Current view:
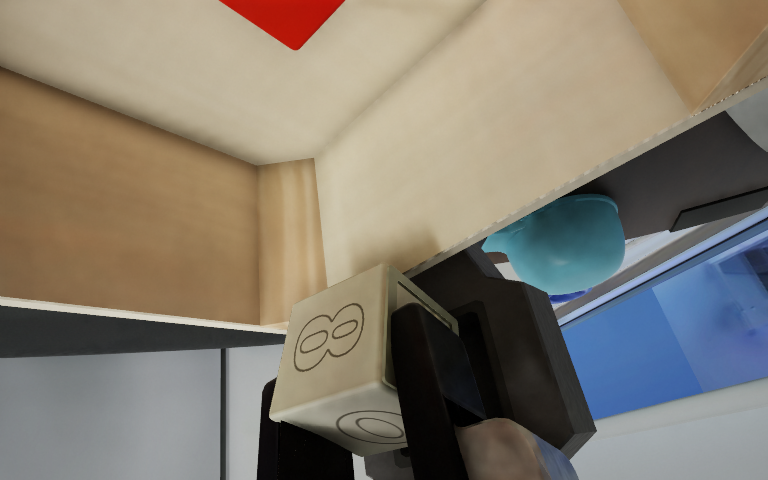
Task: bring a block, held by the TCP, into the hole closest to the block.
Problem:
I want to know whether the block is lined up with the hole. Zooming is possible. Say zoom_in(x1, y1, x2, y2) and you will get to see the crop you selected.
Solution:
zoom_in(250, 180, 540, 470)
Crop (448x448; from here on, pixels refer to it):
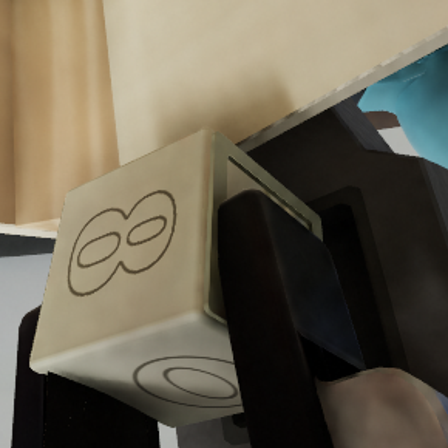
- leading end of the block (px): (247, 320)
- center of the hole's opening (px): (290, 316)
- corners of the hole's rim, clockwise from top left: (205, 256), (349, 199), (402, 394), (234, 429)
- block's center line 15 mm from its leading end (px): (189, 283)
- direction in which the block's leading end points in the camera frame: [0.60, 0.56, 0.57]
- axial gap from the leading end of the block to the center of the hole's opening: 15 mm
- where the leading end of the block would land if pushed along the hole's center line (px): (300, 323)
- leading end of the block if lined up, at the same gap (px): (238, 313)
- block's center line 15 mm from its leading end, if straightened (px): (184, 317)

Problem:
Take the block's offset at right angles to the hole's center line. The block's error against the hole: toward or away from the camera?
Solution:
Toward

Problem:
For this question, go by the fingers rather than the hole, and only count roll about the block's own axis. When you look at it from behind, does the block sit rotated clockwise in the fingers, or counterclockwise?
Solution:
clockwise

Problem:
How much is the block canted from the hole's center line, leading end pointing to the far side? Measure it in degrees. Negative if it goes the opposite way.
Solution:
0
